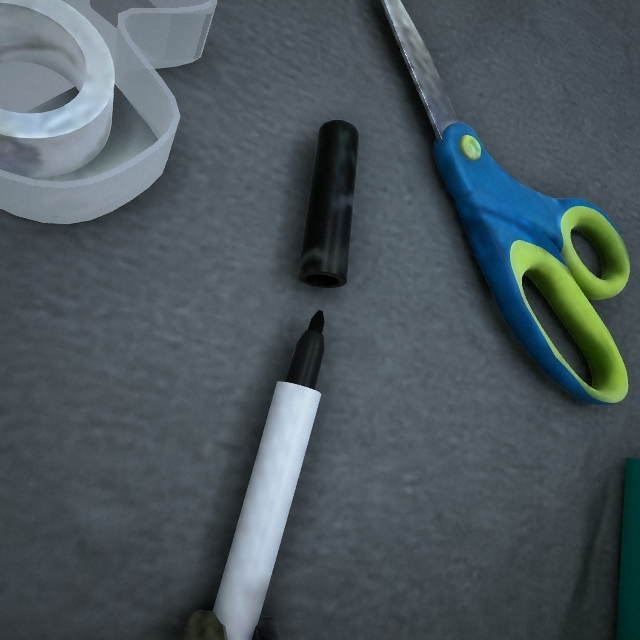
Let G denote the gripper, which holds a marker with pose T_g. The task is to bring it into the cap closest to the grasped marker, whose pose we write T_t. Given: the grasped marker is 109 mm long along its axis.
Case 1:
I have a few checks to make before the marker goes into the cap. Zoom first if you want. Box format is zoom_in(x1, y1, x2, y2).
zoom_in(200, 240, 410, 450)
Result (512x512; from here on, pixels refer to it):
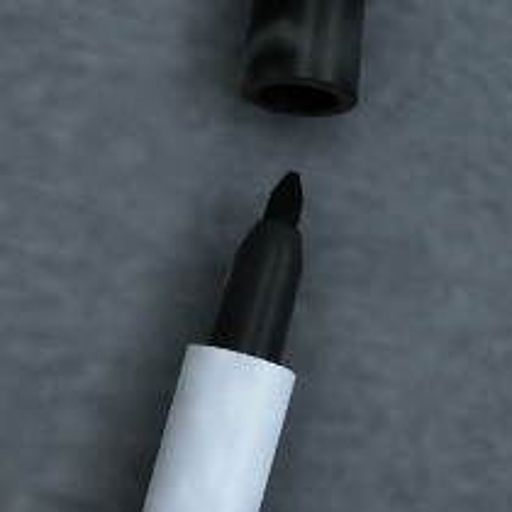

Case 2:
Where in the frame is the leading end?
(294, 173)

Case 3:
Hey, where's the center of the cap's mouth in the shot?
(297, 98)

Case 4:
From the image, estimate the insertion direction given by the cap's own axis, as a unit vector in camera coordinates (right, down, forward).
[0.10, -0.97, 0.23]

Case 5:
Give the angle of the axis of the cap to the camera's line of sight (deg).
72 degrees

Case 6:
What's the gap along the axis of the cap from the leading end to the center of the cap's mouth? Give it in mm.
10 mm

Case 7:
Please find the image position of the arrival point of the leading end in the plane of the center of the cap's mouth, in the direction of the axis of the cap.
(302, 94)

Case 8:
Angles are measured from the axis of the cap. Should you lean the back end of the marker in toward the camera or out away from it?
away

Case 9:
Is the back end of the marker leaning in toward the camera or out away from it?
toward

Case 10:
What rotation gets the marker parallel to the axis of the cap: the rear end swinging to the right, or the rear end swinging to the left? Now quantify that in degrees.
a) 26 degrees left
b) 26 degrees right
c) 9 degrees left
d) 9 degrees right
d

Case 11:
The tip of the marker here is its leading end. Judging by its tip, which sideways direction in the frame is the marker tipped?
Right

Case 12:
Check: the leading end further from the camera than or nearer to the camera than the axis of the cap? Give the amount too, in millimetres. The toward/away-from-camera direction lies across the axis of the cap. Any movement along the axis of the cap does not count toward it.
Nearer, 2 mm

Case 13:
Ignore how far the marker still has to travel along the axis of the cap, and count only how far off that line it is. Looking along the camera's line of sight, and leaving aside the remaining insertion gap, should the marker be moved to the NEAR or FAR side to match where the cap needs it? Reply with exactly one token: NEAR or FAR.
FAR
